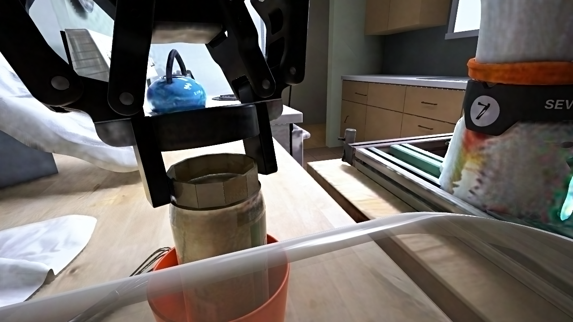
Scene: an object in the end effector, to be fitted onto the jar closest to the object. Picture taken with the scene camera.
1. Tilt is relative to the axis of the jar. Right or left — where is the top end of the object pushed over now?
It is pushed over to the left.

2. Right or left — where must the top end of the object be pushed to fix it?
It must be pushed to the right.

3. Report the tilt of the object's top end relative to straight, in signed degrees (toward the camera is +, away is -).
-8°

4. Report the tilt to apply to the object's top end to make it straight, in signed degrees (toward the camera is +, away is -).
+8°

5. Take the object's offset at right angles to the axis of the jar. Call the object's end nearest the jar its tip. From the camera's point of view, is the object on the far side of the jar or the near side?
The far side

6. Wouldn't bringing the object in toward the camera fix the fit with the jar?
Yes

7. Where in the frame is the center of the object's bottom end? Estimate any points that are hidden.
(209, 142)

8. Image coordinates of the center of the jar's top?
(213, 165)

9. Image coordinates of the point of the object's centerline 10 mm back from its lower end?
(205, 121)

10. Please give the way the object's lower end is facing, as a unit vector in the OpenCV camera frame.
[0.13, 0.97, 0.22]

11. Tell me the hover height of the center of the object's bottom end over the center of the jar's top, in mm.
11.4 mm

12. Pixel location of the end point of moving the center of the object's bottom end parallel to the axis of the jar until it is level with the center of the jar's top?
(212, 164)

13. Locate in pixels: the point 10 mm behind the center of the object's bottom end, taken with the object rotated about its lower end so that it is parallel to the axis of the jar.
(206, 121)

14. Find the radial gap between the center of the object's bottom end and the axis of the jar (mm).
2.3 mm
